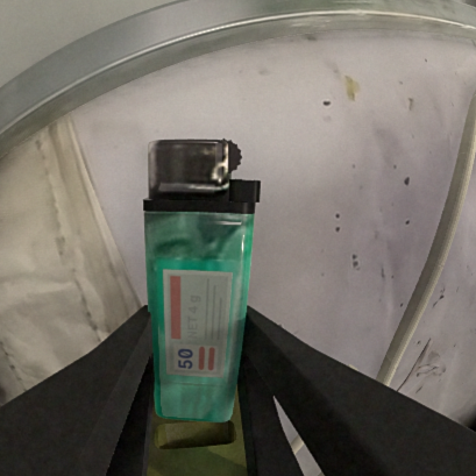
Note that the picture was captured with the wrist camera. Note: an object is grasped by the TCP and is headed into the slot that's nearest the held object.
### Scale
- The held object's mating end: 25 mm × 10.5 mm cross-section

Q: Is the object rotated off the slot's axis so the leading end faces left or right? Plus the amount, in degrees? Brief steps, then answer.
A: Leading end at x=193, y=410
50 mm back along its center line: x=198, y=264
If it were straight, that would be at x=182, y=259
The difference has a component of 14.6 px right
At about 3.99 px/mm, that's 14.6 / 3.99 = 3.7 mm
Its rear end leans asin(3.7 / 50) = 4° that way, so its leading end points left
=> Left, 4 degrees

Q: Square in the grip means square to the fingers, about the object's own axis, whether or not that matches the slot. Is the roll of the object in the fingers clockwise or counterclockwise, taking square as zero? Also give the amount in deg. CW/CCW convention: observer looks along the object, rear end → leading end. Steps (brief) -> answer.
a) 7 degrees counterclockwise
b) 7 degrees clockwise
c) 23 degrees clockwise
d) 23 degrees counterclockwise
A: Across its leading end, its midline runs from x=156, y=406 to x=231, y=412
Square in the fingers, that would run from x=156, y=410 to x=231, y=409
So it's rolled about 7° clockwise
=> b

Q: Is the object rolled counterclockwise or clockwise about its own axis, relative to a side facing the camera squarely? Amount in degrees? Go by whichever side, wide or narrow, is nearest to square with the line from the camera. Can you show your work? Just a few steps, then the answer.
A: Across its leading end, its midline runs from x=156, y=406 to x=231, y=412
Square to the camera, that would run from x=156, y=408 to x=231, y=410
So it's rolled about 3° clockwise
=> Clockwise, 3 degrees

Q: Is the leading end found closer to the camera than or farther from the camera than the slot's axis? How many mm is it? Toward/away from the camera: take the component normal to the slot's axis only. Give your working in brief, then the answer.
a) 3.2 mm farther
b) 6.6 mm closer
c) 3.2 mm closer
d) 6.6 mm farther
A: Leading end at x=193, y=410, slot at x=195, y=434
Gap along the axis ≈ 4.8 mm
Pushed straight in, it lands at x=194, y=420
Its miss has a component of 13.6 px farther from the camera
Scale that way ≈ 2.06 px/mm
Offset = 13.6 / 2.06 = 6.6 mm
=> d

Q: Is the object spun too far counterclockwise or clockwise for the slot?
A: Clockwise

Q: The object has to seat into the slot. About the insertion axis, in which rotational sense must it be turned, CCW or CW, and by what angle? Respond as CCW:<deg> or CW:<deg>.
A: CCW:8

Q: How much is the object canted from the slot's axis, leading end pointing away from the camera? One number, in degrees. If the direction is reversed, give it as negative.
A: 6

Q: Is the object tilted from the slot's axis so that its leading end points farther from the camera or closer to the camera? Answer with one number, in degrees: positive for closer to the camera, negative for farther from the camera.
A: -6
